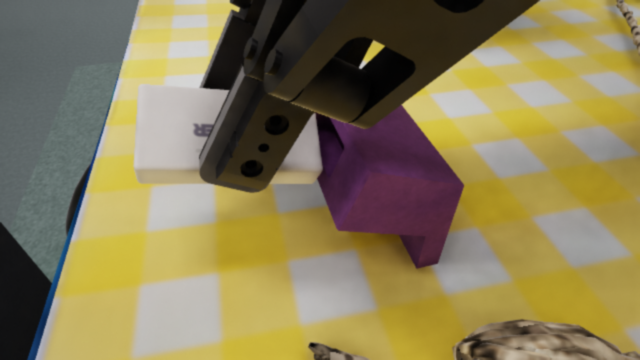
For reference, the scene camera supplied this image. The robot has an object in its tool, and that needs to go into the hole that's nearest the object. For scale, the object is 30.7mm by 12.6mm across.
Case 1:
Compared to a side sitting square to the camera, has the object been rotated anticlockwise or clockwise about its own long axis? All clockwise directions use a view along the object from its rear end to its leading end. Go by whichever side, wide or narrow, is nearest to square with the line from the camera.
Anticlockwise
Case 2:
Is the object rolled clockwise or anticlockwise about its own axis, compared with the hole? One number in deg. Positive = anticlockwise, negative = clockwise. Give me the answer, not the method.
-26.5
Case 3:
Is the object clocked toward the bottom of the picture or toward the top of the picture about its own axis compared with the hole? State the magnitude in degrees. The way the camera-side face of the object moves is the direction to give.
Down, 26.5°
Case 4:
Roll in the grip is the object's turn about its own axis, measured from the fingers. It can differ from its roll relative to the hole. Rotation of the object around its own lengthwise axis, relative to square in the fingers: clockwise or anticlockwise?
Clockwise
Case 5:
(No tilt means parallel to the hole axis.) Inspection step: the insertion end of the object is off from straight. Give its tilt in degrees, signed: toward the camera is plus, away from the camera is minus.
5.9°
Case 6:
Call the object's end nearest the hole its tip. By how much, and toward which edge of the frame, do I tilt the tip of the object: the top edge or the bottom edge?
7.1° toward the bottom edge
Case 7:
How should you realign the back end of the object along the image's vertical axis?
Tilt it up
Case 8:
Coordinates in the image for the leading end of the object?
(314, 139)
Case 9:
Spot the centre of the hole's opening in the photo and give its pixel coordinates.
(324, 136)
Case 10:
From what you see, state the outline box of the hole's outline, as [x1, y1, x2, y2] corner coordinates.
[307, 97, 345, 179]
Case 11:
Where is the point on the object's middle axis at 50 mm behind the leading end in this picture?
(168, 134)
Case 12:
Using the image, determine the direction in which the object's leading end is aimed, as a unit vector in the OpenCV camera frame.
[0.95, 0.00, 0.32]
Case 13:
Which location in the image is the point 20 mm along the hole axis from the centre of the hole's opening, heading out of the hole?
(272, 127)
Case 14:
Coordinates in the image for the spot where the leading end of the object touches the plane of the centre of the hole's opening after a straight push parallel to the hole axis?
(321, 141)
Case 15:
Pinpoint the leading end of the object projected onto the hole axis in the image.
(316, 135)
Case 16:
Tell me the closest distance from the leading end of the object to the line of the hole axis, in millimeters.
2.4 mm
